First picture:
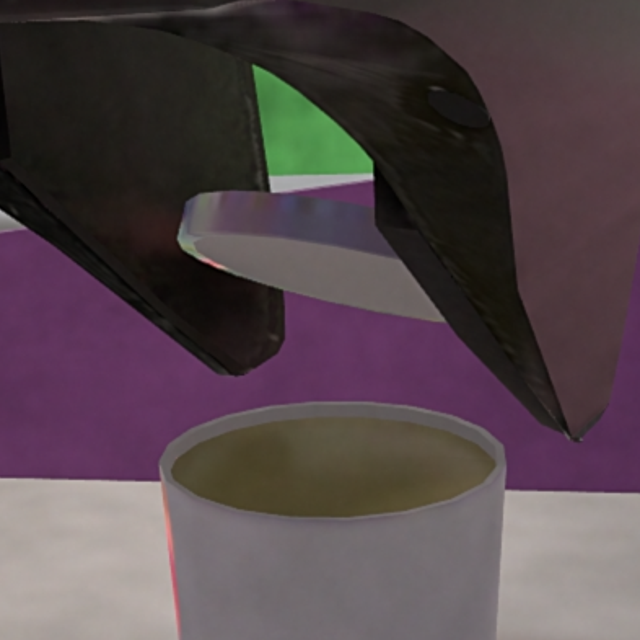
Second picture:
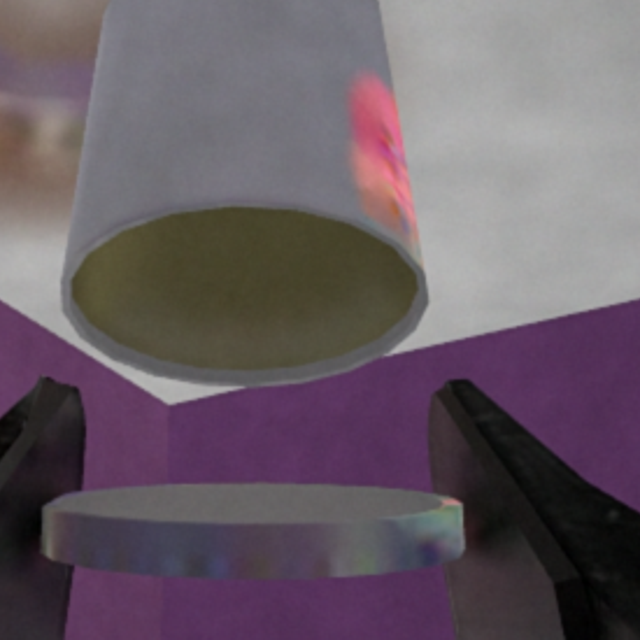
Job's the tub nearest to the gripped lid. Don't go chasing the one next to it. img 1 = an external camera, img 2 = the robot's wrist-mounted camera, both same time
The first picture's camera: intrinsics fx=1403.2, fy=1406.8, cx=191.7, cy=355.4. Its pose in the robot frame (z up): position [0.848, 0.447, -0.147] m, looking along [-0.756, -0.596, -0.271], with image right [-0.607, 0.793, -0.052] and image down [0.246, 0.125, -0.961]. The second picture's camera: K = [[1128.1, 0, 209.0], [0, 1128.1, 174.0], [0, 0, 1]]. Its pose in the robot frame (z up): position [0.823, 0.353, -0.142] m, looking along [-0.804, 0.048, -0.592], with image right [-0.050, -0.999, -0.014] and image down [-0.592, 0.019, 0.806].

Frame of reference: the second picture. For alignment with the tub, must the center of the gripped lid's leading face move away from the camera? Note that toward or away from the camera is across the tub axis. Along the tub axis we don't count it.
no
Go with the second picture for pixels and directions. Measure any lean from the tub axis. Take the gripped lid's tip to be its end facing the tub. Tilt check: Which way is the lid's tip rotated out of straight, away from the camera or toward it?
The tip is rotated 26° toward the camera.
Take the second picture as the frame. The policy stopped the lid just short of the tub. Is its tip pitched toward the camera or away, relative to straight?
Its tip is pitched toward the camera.
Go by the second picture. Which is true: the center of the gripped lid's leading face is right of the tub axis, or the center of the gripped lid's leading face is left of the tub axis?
right
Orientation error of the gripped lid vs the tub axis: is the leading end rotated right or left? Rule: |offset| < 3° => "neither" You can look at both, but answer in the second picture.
neither
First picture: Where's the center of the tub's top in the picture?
(330, 453)
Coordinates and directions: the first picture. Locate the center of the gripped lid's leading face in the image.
(359, 282)
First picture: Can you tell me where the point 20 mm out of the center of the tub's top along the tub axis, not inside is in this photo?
(326, 301)
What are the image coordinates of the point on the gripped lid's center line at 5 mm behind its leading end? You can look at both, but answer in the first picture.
(367, 244)
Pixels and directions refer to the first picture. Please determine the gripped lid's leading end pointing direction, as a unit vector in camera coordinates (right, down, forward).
[-0.22, 0.97, -0.08]
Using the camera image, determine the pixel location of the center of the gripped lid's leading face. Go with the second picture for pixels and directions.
(250, 500)
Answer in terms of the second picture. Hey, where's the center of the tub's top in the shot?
(243, 306)
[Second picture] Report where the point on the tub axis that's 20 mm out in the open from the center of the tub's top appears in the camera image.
(244, 467)
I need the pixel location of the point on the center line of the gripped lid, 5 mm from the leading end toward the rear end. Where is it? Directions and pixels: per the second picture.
(250, 545)
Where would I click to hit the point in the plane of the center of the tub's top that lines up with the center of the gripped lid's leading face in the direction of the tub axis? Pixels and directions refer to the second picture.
(248, 340)
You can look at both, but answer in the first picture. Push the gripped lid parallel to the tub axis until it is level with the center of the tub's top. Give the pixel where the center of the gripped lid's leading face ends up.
(362, 434)
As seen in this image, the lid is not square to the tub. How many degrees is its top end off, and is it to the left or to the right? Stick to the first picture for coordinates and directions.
14 degrees, to the right
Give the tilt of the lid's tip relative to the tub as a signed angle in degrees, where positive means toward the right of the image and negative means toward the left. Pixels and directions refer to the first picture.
-14°
